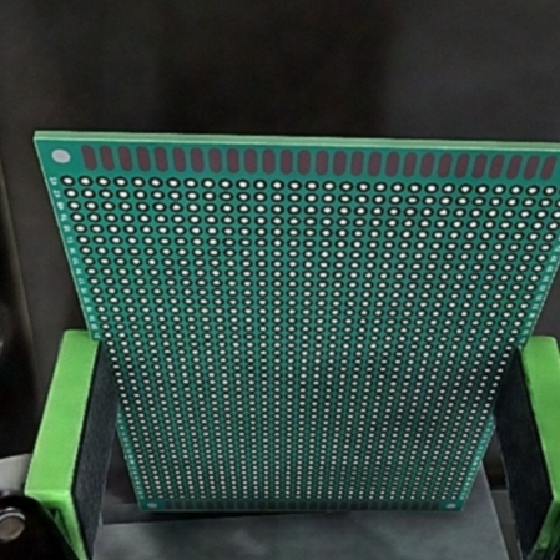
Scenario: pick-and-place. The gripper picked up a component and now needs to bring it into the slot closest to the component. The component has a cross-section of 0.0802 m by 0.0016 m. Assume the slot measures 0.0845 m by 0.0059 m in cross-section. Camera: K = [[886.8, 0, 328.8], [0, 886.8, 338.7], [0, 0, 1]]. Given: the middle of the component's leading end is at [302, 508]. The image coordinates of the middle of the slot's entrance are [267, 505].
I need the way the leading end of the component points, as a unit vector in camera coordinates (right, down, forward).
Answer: [-0.05, 0.59, 0.81]
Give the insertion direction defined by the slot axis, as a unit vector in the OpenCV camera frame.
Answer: [-0.05, 0.71, 0.70]
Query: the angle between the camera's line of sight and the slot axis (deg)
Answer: 35°
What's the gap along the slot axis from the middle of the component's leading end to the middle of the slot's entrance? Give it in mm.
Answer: 2 mm
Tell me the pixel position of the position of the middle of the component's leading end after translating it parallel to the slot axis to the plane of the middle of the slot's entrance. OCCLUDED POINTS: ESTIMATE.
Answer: [302, 512]
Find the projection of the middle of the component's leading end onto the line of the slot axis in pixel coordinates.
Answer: [267, 501]
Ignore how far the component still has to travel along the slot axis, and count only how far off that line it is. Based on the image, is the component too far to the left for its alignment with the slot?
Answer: No
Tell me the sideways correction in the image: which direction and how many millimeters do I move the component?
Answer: Left, 9 mm
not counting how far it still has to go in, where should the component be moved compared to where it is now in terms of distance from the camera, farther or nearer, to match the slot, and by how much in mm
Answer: farther, 2 mm
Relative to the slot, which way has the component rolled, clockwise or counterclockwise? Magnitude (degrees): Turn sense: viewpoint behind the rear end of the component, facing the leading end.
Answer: Clockwise, 4°
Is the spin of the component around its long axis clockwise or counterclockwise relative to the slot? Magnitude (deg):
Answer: Clockwise, 4°
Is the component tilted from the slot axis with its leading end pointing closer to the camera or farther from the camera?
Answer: Farther
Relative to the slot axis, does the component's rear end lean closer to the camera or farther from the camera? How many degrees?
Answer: Closer, 10°
